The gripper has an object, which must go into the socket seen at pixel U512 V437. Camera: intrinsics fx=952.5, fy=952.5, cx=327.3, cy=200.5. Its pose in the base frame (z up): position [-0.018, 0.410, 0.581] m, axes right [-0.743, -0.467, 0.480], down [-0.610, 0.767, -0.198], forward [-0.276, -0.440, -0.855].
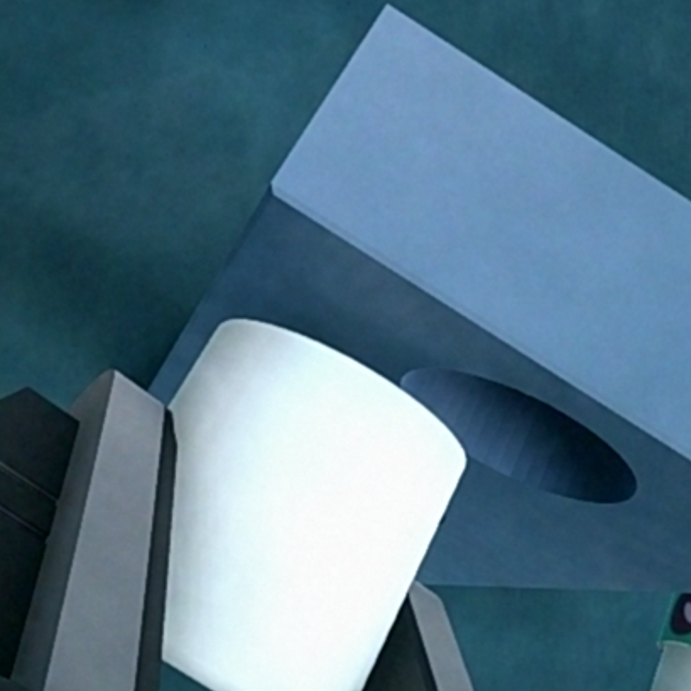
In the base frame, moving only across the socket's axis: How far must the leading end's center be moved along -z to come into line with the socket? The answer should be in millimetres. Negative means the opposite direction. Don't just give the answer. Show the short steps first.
Move right ≈ 16.6 mm, along [-0.86, 0.00, 0.51]
Move to the far side ≈ 14.6 mm, along [-0.51, 0.00, -0.86]
z: 16.6 × 0.51 + 14.6 × -0.86 = -4.1 mm
Answer: 4.1
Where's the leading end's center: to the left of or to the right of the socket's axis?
left
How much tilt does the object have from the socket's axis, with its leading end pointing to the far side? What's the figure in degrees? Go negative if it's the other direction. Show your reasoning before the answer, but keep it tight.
Leading end at [338, 397]
20 mm back along its center line: [223, 610]
If it were straight, that would be at [223, 610]
The difference has a component of 0.8 px to the far side
At about 1.45 px/mm, that's 0.8 / 1.45 = 0.6 mm
Its rear end leans asin(0.6 / 20) = 2° that way, so its leading end points to the near side
Answer: -2
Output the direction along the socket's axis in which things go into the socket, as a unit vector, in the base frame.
[0.00, -1.00, 0.00]
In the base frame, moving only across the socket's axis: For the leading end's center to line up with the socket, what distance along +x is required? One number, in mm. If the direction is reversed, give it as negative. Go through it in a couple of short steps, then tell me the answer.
Move right ≈ 16.6 mm, along [-0.86, 0.00, 0.51]
Move to the far side ≈ 14.6 mm, along [-0.51, 0.00, -0.86]
x: 16.6 × -0.86 + 14.6 × -0.51 = -21.7 mm
Answer: -21.7
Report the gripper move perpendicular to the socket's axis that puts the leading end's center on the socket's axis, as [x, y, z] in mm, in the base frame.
[-21.7, 0.0, -4.2]
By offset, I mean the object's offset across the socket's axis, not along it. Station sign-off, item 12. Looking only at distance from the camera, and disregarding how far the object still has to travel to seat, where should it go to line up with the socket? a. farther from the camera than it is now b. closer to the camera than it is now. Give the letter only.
a
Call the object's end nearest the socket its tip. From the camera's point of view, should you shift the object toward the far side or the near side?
The far side
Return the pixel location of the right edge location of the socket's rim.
[630, 498]
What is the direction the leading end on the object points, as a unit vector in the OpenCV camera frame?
[0.47, -0.78, 0.41]
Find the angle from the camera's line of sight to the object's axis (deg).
75
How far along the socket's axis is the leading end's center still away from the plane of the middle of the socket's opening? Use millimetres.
9.2 mm
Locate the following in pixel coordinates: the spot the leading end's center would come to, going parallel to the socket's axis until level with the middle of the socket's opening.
[383, 314]
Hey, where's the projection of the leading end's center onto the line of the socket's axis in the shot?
[477, 518]
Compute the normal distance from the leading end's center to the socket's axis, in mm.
22.1
